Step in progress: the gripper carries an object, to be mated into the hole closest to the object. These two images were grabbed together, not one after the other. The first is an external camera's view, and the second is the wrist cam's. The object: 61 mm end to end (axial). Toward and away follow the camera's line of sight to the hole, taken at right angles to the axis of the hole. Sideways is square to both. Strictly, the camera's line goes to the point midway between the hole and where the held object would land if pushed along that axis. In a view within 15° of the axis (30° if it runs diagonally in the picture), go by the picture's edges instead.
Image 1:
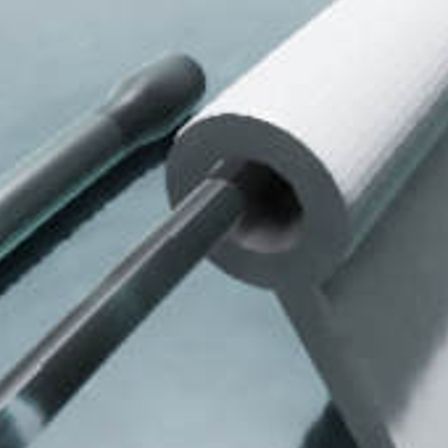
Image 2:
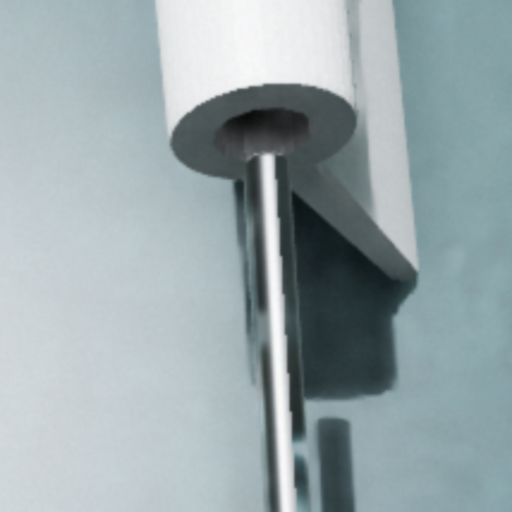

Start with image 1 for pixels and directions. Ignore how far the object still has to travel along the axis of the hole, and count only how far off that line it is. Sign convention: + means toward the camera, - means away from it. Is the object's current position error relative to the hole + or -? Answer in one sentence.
The error is +.
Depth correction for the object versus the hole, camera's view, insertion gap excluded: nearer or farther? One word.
farther
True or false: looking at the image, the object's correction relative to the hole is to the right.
True
